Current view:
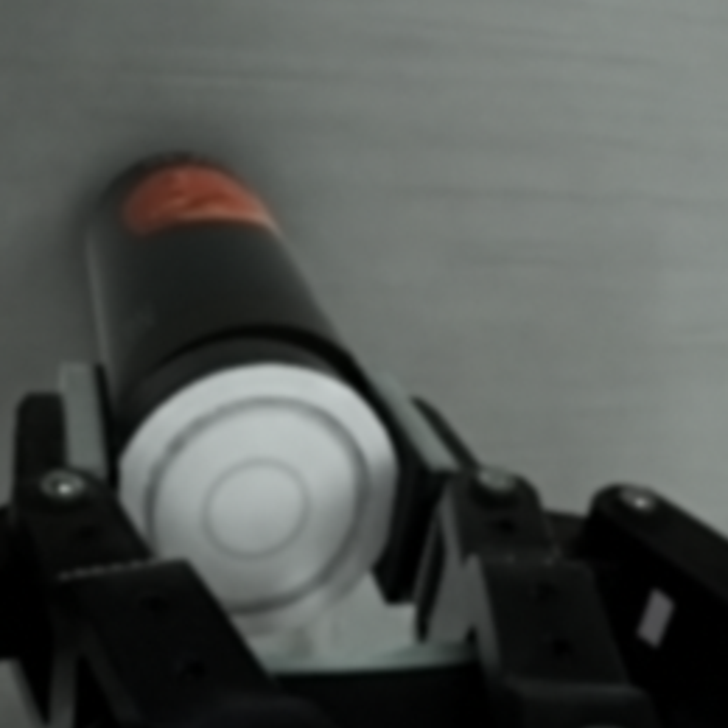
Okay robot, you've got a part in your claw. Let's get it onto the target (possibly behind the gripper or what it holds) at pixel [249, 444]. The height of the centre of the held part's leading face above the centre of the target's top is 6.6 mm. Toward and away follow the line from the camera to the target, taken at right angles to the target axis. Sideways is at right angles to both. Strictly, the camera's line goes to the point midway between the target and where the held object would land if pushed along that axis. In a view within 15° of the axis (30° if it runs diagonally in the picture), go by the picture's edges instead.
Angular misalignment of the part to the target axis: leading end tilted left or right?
Left
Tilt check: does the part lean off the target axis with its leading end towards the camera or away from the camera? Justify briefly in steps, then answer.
Leading end at [238, 473]
10 mm back along its center line: [252, 501]
If it were straight, that would be at [250, 513]
The difference has a component of 10.0 px towards the camera
At about 5.8 px/mm, that's 10.0 / 5.8 = 1.7 mm
Its back end leans asin(1.7 / 10) = 10° that way, so its leading end points away from the camera
Answer: Away
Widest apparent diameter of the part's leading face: 279 px
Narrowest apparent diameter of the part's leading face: 247 px
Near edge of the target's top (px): [212, 331]
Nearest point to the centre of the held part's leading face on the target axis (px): [258, 468]
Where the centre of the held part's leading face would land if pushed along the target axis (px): [230, 449]
